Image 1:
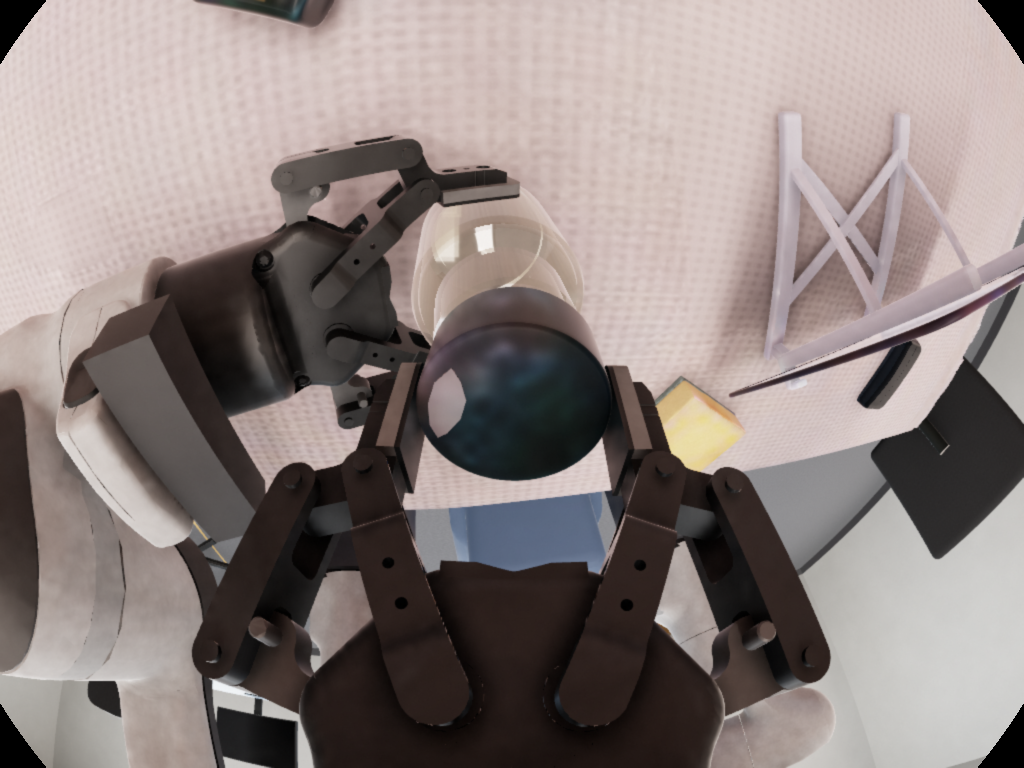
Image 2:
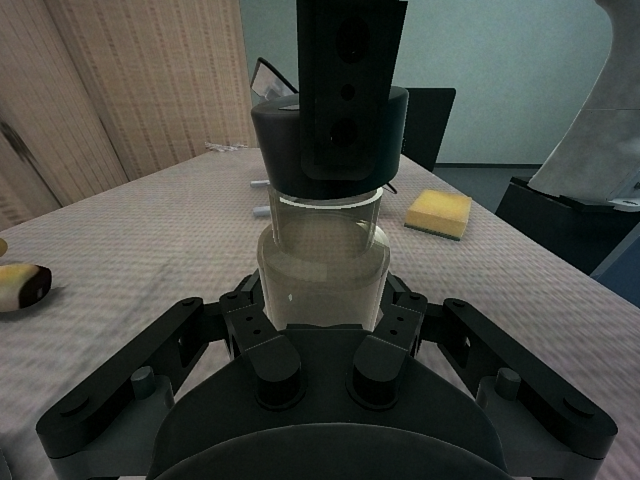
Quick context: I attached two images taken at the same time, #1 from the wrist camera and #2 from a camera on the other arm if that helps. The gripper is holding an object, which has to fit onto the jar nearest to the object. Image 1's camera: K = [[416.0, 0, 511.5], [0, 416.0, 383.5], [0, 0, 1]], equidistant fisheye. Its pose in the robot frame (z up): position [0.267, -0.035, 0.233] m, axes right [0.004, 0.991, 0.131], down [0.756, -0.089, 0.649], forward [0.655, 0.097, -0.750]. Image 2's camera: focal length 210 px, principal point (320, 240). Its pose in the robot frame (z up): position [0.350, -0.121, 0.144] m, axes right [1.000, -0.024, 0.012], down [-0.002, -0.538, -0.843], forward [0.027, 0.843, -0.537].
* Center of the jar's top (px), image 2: (324, 185)
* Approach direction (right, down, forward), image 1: [-0.13, -0.65, 0.75]
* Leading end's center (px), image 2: (331, 168)
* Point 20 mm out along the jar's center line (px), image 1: (516, 380)
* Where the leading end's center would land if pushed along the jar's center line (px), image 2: (331, 185)
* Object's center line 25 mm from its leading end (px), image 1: (513, 408)

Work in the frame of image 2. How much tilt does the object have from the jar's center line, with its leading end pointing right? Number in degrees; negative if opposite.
6

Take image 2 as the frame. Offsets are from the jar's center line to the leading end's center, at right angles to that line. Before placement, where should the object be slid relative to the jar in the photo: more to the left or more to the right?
It should be slid more to the left.

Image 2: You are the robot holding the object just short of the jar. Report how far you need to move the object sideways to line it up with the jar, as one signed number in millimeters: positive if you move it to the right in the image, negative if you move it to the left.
-3.0 mm
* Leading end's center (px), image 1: (514, 365)
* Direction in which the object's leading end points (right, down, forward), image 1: [0.01, -0.56, 0.83]

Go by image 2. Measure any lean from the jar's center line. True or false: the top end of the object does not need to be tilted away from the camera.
False

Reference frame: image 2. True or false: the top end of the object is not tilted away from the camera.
True
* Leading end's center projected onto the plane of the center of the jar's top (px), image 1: (511, 351)

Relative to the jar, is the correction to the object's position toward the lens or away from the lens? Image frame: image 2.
Toward the lens
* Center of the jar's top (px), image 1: (509, 345)
